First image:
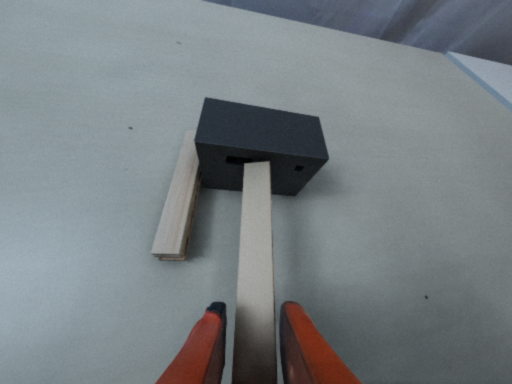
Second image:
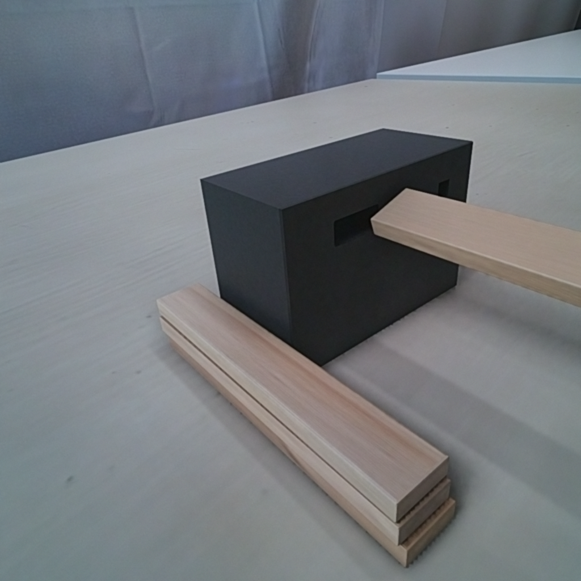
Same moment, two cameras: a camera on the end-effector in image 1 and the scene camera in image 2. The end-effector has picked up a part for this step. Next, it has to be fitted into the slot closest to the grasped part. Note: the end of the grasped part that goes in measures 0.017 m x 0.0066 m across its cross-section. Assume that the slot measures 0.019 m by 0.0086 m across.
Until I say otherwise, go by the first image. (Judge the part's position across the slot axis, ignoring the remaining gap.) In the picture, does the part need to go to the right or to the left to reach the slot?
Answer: It needs to go to the left.
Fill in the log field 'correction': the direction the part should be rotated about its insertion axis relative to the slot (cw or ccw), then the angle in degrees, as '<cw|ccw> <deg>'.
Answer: cw 18.8
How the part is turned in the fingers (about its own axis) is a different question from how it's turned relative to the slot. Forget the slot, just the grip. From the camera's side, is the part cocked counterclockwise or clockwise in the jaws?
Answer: counterclockwise
